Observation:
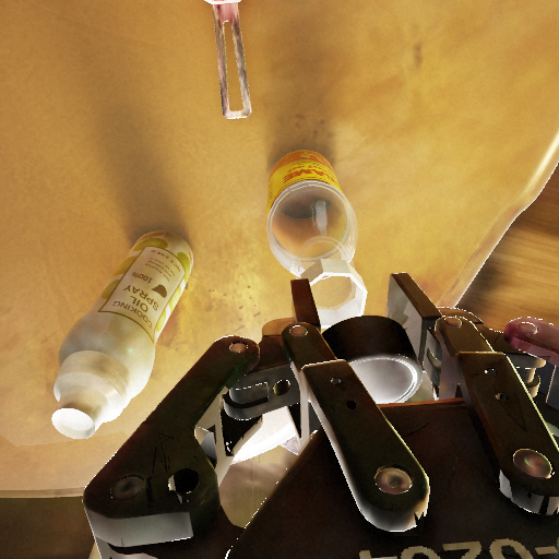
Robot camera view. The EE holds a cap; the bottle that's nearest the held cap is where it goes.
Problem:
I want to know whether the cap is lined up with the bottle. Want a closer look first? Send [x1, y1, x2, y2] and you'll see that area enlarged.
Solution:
[250, 270, 480, 500]
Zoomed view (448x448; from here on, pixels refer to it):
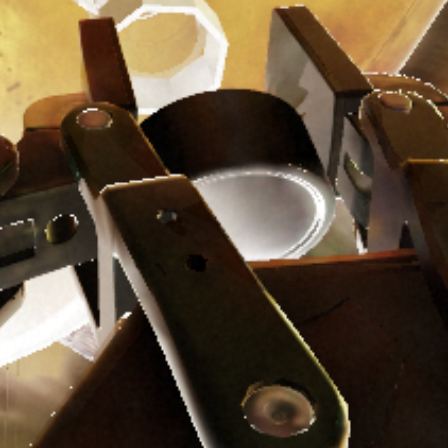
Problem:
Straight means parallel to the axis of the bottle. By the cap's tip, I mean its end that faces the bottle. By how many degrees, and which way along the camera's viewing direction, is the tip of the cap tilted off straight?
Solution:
15° toward the camera
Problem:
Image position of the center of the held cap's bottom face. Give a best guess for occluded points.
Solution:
(211, 151)
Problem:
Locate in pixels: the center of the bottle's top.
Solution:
(162, 61)
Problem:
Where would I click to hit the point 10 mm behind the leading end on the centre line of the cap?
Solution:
(224, 195)
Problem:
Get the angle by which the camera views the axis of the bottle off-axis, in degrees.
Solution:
32
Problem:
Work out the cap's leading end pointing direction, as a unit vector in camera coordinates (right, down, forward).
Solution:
[-0.08, -0.66, 0.74]
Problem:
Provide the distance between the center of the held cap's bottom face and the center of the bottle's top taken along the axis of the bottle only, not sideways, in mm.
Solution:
36
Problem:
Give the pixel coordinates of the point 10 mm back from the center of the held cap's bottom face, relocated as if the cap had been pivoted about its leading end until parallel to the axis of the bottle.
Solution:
(222, 185)
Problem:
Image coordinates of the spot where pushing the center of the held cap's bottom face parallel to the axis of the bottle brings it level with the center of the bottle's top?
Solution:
(182, 54)
